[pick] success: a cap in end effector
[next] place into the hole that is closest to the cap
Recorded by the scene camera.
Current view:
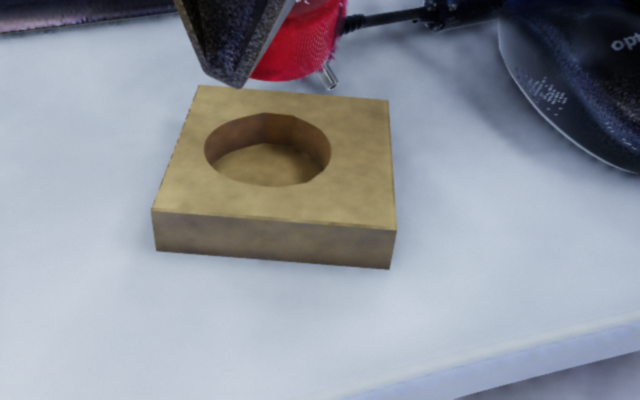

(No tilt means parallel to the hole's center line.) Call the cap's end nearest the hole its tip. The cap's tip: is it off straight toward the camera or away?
Away, by 12°.
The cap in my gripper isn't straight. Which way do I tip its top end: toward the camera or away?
Away from the camera.
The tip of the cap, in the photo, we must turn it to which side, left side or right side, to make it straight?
right
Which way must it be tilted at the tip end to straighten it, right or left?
right
